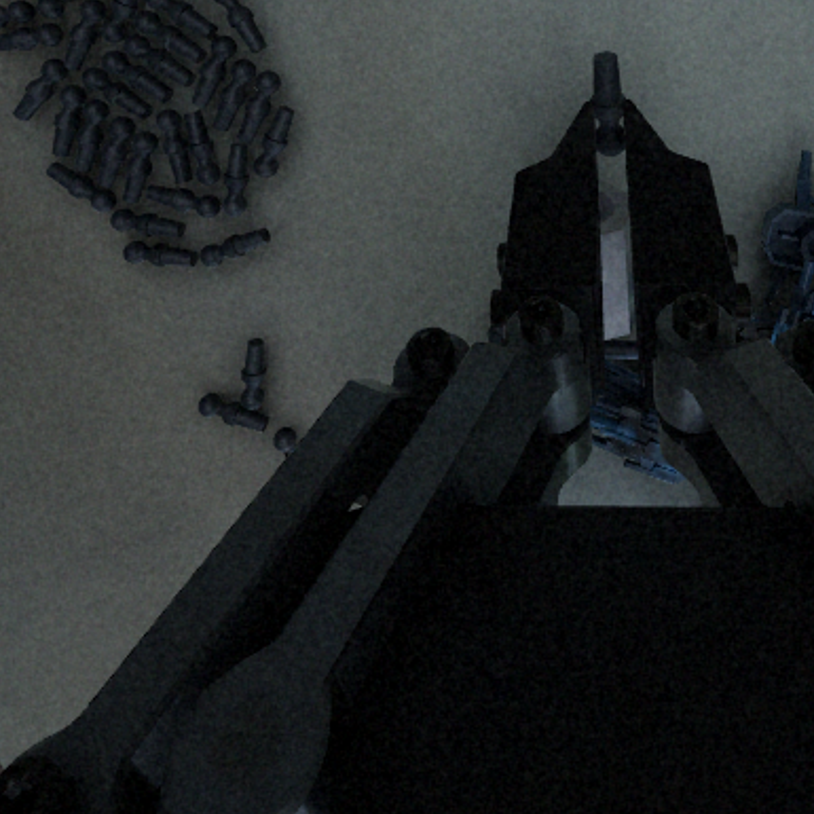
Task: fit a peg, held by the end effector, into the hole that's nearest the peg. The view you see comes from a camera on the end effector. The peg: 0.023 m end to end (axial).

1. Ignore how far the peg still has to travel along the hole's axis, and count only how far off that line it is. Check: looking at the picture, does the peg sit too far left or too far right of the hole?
Too far right

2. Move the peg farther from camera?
Yes
